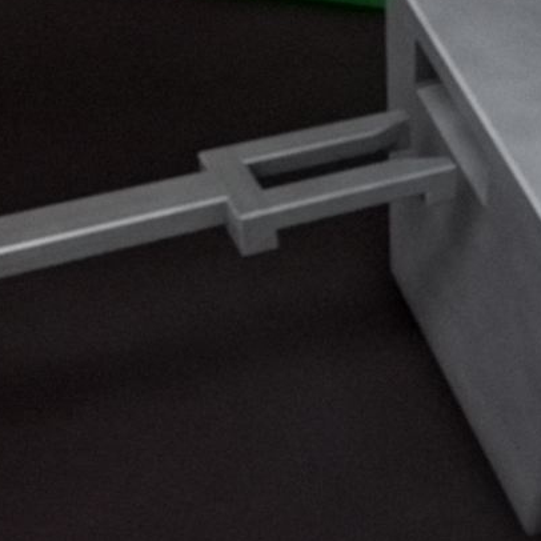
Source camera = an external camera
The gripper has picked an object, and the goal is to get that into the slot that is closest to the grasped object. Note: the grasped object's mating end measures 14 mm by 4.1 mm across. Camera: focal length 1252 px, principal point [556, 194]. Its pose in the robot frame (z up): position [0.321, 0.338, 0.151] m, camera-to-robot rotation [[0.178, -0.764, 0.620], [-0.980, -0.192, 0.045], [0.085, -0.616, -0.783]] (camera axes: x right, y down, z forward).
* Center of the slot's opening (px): [449, 121]
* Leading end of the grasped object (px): [429, 152]
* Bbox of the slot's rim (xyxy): [414, 35, 489, 208]
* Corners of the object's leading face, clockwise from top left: [403, 107], [457, 164], [458, 200], [404, 141]
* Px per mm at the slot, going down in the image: 9.6
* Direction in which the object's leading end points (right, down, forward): [0.88, -0.23, 0.42]
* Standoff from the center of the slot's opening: 0.32 cm
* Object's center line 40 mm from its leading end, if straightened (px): [33, 284]
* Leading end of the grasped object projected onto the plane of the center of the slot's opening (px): [457, 142]
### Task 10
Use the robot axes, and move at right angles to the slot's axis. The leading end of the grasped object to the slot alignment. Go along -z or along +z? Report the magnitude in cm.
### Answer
+z, 0.13 cm
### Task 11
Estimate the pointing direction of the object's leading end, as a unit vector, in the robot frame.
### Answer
[0.59, -0.80, -0.11]
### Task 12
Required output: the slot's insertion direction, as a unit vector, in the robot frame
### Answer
[0.61, -0.79, 0.00]
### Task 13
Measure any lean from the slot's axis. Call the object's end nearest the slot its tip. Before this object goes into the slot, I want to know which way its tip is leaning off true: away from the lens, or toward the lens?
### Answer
Away from the lens
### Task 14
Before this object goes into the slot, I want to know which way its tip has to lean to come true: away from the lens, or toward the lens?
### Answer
Toward the lens
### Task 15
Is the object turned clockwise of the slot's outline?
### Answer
No.
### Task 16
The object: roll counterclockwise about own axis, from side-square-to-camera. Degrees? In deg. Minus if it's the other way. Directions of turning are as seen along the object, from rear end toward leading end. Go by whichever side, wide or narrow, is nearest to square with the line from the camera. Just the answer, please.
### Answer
-31
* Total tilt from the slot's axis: 7°
